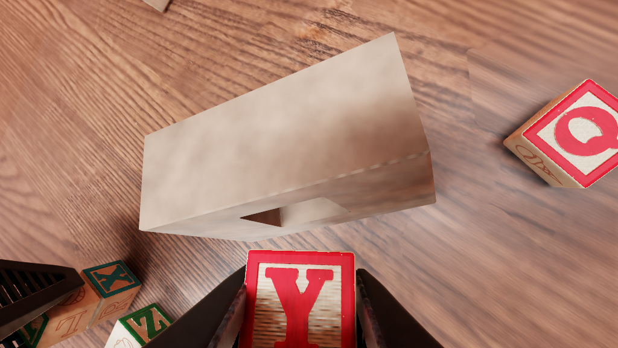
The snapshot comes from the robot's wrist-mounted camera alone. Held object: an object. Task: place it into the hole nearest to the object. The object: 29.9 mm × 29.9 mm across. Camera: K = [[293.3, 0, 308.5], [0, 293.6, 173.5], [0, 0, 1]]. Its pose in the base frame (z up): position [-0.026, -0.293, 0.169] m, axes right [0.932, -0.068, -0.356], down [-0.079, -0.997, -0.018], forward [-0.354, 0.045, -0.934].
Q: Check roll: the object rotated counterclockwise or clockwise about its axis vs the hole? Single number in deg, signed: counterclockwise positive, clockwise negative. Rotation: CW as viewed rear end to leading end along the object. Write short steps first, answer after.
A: Across its leading end, its midline runs from (261, 252) to (354, 254)
Matched to the hole, that would run from (266, 253) to (352, 253)
So it's rolled about 17° clockwise
Answer: -17

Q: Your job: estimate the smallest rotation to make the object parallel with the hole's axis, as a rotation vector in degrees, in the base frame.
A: [3, 3, 9]

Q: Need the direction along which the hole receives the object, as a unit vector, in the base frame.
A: [-0.17, 0.95, -0.25]

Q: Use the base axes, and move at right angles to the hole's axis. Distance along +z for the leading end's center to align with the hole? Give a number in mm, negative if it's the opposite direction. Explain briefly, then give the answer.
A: Move right ≈ -1.0 mm, along [0.92, 0.06, -0.39]
Move to the far side ≈ 8.3 mm, along [-0.36, -0.30, -0.88]
z: -1.0 × -0.39 + 8.3 × -0.88 = -6.9 mm
Answer: -6.9

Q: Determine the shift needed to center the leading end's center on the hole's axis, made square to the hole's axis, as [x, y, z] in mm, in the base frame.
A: [-3.9, -2.6, -7.0]

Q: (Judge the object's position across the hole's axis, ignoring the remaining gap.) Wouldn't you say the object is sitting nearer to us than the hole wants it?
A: Yes

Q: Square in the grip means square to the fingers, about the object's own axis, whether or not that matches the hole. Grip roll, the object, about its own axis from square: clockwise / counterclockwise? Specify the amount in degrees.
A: 6° counterclockwise

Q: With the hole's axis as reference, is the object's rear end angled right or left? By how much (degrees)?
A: 10° left

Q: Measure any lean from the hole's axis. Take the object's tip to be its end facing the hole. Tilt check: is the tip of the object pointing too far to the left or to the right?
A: right
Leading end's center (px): (307, 253)
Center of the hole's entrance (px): (299, 214)
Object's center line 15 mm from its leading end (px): (305, 305)
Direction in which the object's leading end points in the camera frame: [0.04, -0.94, 0.33]
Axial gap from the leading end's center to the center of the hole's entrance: 14.5 mm
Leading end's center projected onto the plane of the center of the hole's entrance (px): (301, 209)
